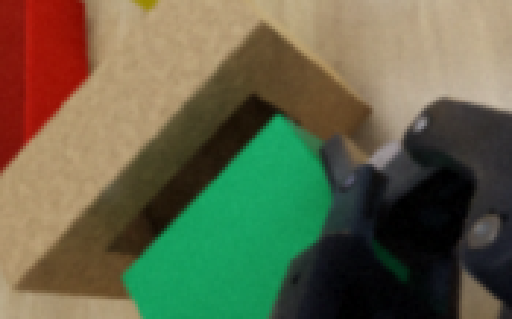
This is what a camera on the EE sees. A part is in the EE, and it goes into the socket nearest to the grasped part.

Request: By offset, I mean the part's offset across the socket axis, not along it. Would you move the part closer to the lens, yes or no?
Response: No
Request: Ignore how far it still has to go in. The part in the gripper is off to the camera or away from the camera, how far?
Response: To the camera, 7.9 mm.
